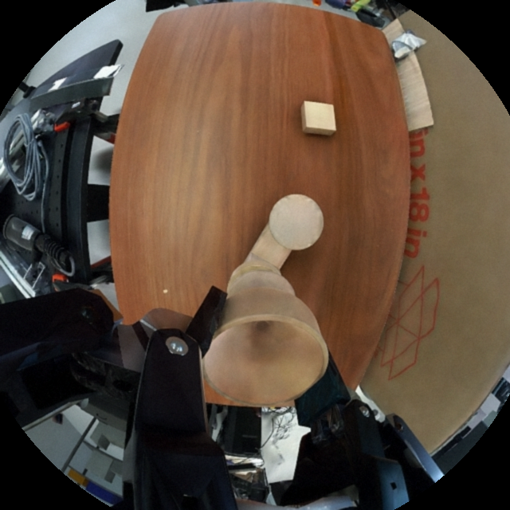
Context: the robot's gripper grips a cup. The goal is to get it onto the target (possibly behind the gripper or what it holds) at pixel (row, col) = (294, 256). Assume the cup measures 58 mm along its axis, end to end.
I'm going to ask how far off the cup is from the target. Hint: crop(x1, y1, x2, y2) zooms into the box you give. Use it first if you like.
crop(170, 250, 360, 440)
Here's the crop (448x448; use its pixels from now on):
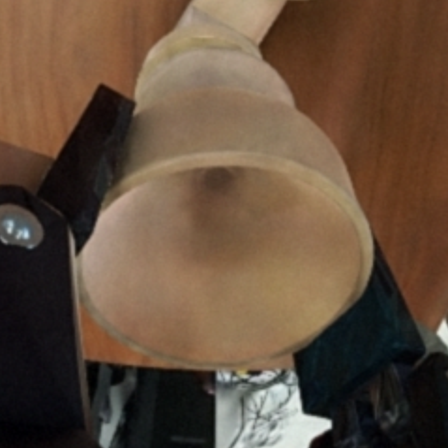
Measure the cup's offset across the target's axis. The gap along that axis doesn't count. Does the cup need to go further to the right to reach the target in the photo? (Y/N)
N
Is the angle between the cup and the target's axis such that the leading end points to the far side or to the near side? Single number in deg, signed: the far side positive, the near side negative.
0.6
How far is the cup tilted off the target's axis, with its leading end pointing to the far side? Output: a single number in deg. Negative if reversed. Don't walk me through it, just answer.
0.6
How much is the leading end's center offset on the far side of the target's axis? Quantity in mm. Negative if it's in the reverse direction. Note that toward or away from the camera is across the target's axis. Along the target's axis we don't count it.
-2
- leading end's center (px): [214, 122]
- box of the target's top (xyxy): [134, 36, 273, 164]
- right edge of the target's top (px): [274, 101]
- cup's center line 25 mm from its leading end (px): [216, 173]
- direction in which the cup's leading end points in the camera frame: [0.01, -0.21, 0.98]
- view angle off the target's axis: 23.9 deg
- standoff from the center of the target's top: 16 mm
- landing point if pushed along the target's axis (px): [213, 97]
